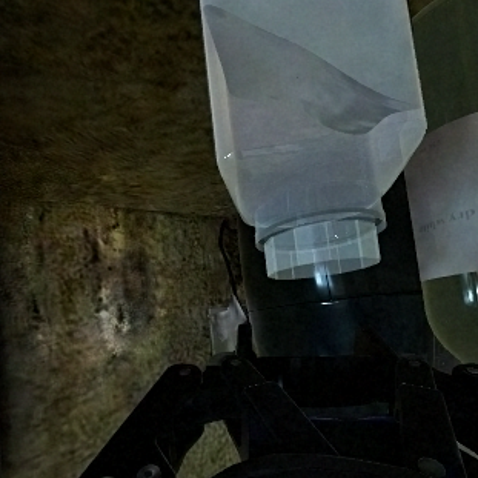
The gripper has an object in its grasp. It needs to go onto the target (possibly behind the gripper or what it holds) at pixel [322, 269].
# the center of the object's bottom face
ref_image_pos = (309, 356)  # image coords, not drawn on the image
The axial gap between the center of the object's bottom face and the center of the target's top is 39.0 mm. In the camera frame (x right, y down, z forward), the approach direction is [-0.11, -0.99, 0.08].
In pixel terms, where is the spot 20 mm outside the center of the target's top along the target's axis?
(328, 314)
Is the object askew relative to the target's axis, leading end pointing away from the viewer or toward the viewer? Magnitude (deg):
8 degrees away
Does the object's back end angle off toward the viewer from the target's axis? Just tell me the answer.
Yes
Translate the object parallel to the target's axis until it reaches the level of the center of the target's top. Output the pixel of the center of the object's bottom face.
(299, 275)
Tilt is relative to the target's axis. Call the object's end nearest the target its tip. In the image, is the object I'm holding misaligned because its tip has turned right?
Yes
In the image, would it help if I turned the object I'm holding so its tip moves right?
No
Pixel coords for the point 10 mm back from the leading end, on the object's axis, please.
(310, 378)
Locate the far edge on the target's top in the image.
(321, 276)
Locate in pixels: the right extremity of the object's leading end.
(370, 355)
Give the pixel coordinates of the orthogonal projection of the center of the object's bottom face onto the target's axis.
(333, 357)
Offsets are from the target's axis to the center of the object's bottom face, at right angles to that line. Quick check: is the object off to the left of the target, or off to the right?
It's off to the left.
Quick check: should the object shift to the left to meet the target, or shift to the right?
It should shift to the right.
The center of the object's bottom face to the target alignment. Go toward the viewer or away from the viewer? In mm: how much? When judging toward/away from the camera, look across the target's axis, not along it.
Unclear from this view: somewhere between 20.0 mm toward and 1.0 mm away. A closer look or another angle would help.
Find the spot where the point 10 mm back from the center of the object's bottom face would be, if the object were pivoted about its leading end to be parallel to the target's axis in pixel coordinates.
(311, 378)
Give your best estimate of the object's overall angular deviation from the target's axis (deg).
9
